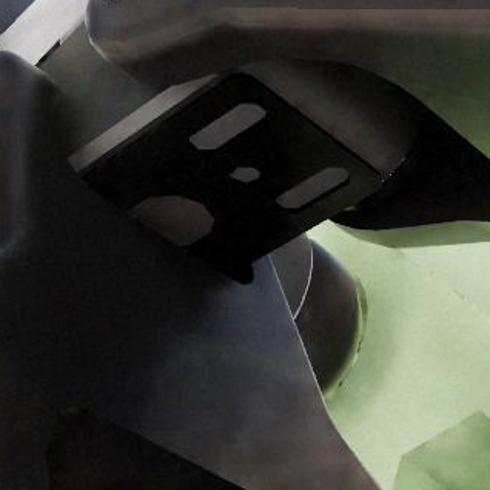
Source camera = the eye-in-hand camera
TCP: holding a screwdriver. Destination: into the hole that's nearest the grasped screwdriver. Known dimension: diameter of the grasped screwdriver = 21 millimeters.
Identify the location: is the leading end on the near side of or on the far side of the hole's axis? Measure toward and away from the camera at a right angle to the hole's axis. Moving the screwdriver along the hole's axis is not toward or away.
near side
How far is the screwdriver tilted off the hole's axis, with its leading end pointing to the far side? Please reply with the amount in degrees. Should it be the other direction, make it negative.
-3
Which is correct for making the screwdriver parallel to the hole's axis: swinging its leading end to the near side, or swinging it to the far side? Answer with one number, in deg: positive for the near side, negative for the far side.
-3
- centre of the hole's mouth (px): (304, 341)
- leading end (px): (324, 354)
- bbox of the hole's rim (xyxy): [245, 265, 367, 425]
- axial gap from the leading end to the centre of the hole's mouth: 0.0020 m
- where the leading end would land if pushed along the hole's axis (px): (334, 362)
